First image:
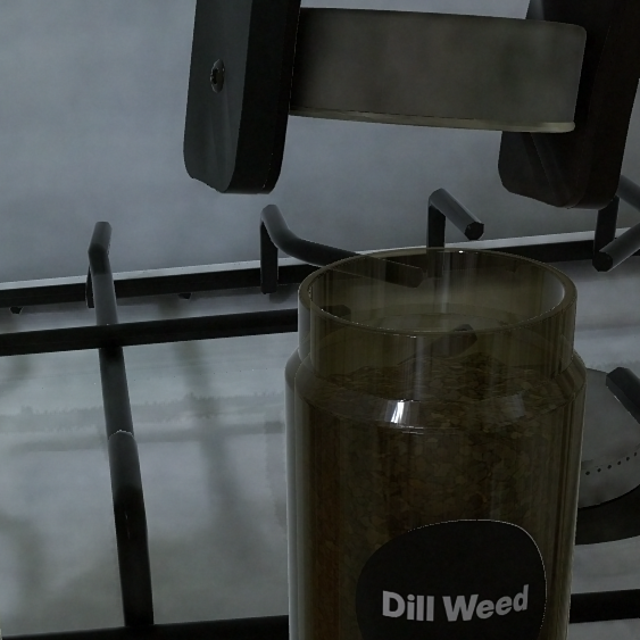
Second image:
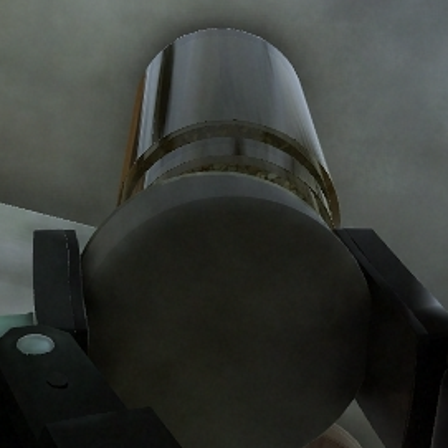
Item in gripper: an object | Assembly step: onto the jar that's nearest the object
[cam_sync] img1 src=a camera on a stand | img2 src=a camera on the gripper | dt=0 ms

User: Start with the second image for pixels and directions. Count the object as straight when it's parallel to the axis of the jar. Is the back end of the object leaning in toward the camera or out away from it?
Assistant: toward
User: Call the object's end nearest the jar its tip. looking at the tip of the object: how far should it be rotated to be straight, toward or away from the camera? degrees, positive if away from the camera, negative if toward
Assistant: -6°
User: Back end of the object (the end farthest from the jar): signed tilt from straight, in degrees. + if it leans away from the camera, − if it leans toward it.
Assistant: -6°
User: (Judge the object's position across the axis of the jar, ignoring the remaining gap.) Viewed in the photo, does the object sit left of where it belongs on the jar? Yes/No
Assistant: Yes
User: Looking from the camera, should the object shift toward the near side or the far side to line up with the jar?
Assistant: Far side
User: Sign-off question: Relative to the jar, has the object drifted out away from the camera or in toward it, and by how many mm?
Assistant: In toward the camera, 3.3 mm
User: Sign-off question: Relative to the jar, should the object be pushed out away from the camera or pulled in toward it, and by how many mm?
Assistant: Out away from the camera, 3.3 mm
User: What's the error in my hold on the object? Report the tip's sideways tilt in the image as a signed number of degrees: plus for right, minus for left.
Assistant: -11°
